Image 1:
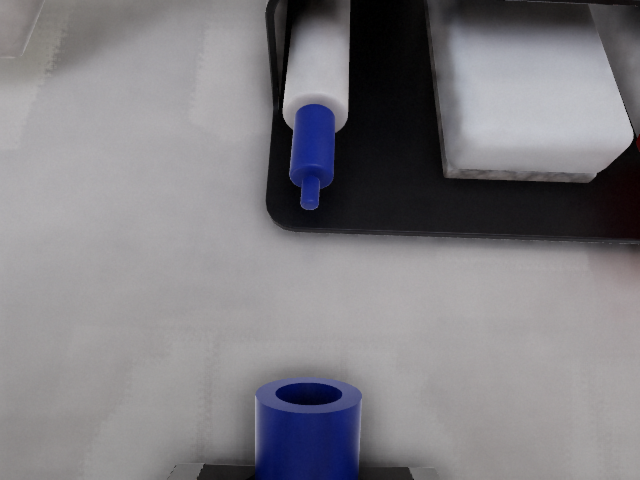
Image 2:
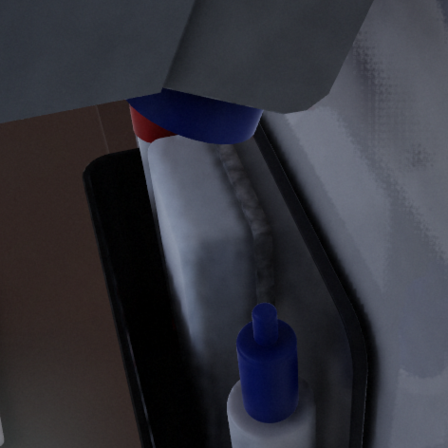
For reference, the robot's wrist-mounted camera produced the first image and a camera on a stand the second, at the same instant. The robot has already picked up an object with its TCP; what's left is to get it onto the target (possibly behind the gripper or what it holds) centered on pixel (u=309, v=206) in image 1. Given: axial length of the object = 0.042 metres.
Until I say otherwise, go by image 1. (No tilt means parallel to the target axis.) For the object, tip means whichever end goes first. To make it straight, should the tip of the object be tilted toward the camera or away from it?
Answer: The tip should be tilted 25° away from the camera.
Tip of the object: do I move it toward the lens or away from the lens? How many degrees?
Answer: Away from the lens, 25°
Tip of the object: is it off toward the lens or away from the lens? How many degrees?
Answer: Toward the lens, 25°
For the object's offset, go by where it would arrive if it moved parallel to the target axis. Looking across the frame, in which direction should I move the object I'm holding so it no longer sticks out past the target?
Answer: To the left.
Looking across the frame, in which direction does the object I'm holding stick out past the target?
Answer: To the right.
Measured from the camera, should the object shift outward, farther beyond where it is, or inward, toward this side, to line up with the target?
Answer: Outward
